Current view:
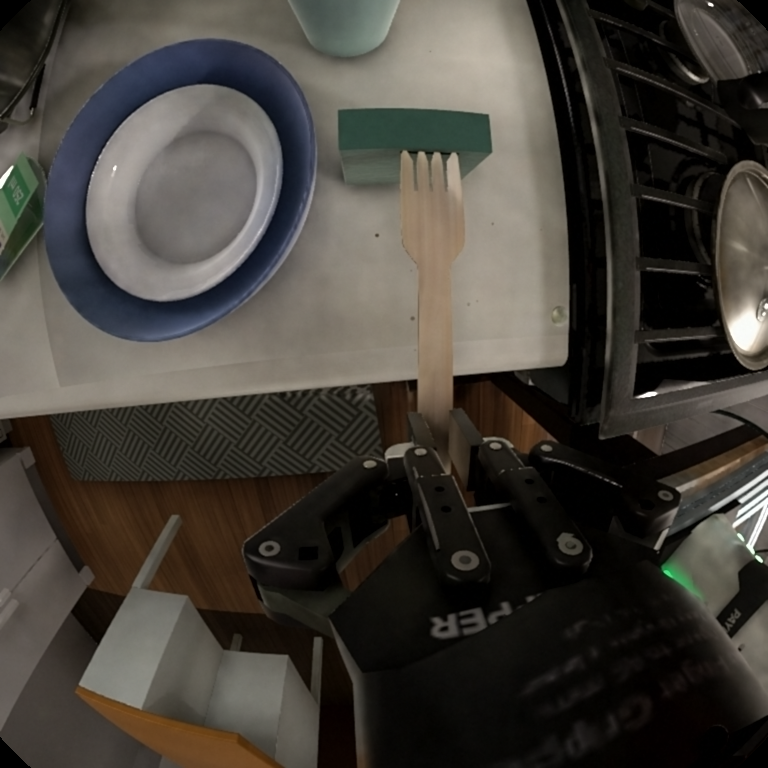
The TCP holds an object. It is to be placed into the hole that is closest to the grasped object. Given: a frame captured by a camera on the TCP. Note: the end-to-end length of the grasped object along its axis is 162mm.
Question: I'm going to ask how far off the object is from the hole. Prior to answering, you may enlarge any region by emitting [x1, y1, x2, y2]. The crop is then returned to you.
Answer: [280, 70, 570, 360]
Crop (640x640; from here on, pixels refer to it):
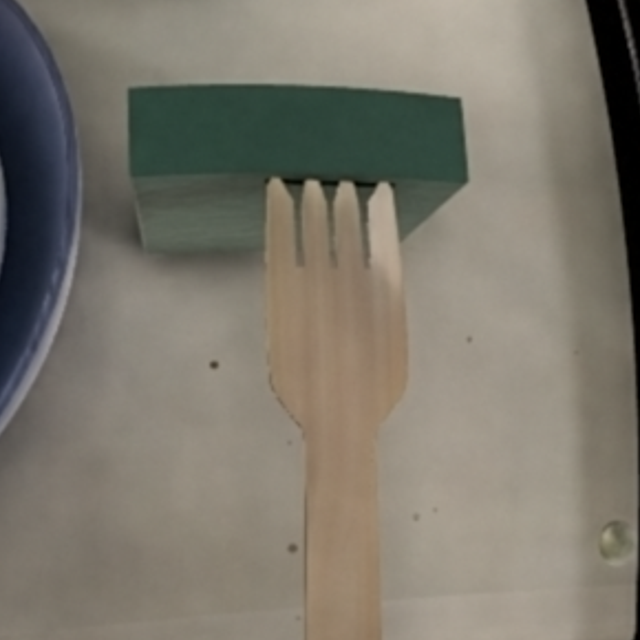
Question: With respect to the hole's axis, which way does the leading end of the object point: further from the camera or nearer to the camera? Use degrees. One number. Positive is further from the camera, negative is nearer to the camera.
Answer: +3
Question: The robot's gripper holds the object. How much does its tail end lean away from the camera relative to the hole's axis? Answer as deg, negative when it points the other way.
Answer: -3
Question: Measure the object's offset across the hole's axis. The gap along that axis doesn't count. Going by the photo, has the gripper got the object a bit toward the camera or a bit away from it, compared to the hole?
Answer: A bit toward the camera, 6.7 mm.
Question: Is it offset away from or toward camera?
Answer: Toward
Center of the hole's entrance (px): [330, 183]
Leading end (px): [329, 181]
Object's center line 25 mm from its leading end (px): [335, 293]
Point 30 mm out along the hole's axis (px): [336, 315]
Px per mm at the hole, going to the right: 4.7
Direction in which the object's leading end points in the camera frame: [-0.03, -0.97, -0.25]
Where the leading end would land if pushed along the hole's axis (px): [328, 173]
